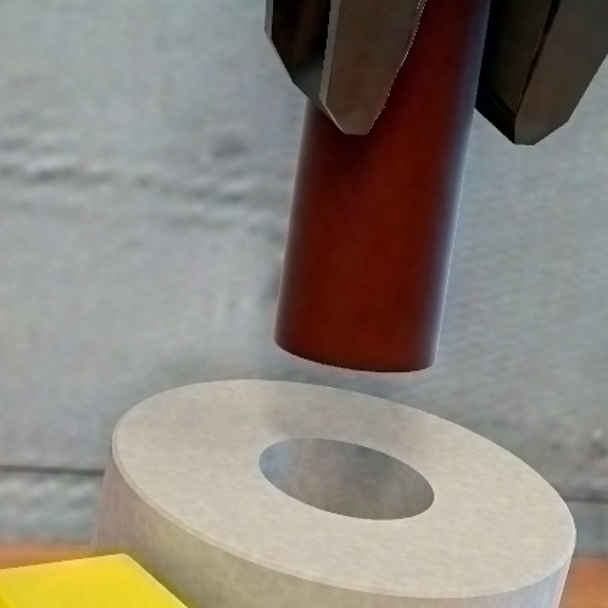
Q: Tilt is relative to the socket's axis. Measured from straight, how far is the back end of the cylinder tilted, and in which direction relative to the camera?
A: 7°, away from the camera
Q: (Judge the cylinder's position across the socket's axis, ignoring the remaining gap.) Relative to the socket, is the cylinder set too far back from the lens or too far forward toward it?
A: Too far back from the lens, 6.1 mm.
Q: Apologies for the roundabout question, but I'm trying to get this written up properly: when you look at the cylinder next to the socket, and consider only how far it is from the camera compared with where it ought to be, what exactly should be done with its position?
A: Move it closer to the camera
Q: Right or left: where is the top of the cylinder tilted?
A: left
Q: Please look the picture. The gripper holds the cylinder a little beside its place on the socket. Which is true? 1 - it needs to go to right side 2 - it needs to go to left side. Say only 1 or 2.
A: 1
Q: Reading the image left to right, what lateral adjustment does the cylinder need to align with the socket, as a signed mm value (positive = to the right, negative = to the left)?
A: +3.6 mm
